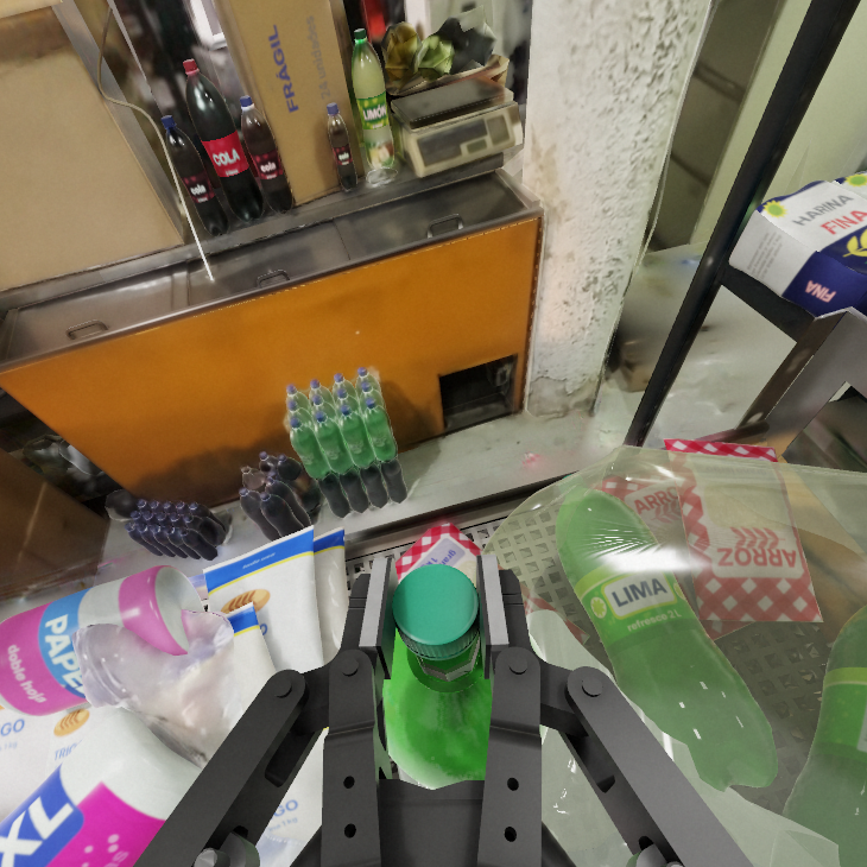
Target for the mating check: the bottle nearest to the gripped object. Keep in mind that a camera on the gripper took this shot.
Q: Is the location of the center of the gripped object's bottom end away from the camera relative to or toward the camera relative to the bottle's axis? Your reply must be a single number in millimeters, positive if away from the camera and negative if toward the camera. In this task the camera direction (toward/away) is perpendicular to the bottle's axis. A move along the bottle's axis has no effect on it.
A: 7.0
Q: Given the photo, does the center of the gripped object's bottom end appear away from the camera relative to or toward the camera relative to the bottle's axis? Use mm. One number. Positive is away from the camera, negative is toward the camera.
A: 7.0
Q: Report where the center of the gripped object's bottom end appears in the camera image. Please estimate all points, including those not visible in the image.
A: (438, 618)
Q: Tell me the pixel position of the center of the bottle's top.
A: (444, 637)
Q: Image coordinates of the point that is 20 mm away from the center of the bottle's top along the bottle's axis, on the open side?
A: (439, 619)
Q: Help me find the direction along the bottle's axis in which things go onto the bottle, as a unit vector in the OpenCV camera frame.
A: [0.14, 0.52, 0.84]
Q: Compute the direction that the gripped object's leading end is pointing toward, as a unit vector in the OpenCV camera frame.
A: [0.12, 0.53, 0.84]
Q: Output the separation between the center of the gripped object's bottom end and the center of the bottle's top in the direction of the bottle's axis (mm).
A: 2.3
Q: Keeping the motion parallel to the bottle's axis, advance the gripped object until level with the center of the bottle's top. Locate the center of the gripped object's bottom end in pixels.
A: (439, 620)
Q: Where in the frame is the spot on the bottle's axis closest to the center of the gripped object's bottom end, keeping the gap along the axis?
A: (443, 635)
